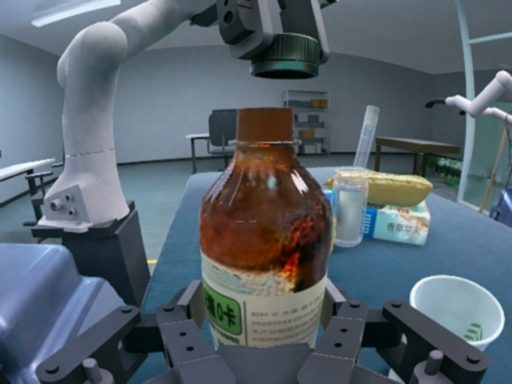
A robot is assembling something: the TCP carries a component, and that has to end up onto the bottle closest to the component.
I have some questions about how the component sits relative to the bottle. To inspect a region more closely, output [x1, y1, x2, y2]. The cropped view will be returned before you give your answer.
[200, 0, 360, 160]
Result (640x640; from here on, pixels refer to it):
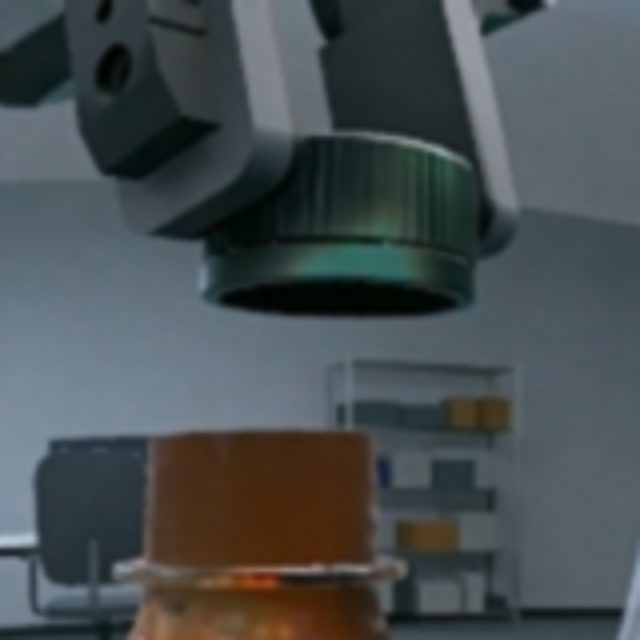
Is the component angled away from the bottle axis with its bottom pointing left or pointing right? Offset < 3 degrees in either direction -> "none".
none
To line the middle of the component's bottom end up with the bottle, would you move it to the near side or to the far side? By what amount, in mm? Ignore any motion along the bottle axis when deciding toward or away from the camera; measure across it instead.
Hard to tell from this view: somewhere between 20 mm to the near side and 9 mm to the far side. I'd look again from closer, or from another side.
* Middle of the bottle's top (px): (262, 436)
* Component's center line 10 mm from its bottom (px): (338, 217)
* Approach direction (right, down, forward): [0.02, 0.96, 0.27]
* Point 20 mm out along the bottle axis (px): (259, 262)
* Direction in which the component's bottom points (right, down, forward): [0.00, 0.95, 0.30]
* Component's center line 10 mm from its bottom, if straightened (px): (336, 217)
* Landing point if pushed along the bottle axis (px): (340, 436)
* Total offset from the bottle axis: 9 mm
